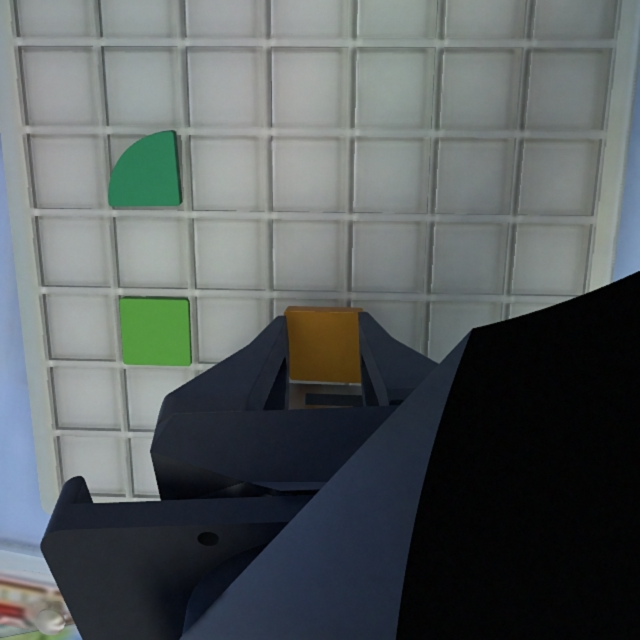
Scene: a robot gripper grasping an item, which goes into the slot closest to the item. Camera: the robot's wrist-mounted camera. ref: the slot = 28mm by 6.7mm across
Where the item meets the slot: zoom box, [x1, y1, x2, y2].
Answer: [190, 220, 420, 450]
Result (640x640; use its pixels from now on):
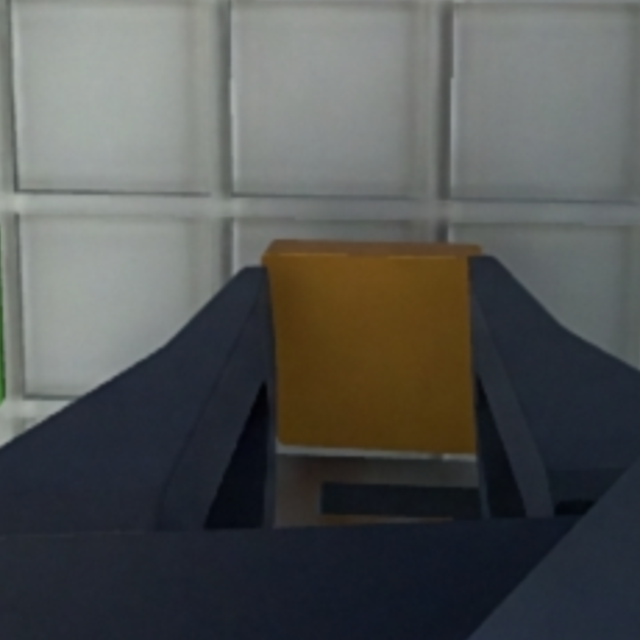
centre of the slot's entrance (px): x=435, y=502
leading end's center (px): x=384, y=442
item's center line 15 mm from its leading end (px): x=376, y=332
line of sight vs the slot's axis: 56 degrees
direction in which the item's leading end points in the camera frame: [0.07, 0.91, 0.41]
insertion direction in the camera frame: [0.00, 0.89, 0.46]
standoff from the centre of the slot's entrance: 2.1 mm
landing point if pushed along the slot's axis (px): x=384, y=456
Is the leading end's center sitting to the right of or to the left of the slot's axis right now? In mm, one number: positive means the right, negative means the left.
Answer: -6.3
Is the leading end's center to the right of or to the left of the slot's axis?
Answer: left
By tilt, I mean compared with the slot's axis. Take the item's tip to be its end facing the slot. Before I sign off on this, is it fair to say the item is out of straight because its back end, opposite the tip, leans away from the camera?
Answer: Yes
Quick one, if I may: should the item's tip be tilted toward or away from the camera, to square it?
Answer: Away
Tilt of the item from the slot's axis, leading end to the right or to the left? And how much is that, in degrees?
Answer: 4 degrees right
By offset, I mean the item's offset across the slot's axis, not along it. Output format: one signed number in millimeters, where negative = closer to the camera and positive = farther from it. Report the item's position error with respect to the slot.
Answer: 9.6
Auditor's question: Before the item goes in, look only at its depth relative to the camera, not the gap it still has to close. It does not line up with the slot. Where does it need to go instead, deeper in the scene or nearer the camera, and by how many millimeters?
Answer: Nearer the camera, 9.6 mm
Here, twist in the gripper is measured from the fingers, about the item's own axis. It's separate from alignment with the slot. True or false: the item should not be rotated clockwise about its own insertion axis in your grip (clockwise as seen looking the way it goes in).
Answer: True
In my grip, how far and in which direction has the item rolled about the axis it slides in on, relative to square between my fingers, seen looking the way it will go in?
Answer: 12° clockwise
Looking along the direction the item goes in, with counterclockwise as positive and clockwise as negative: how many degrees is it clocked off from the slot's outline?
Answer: -8°
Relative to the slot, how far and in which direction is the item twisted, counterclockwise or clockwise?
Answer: It's twisted 8° clockwise.
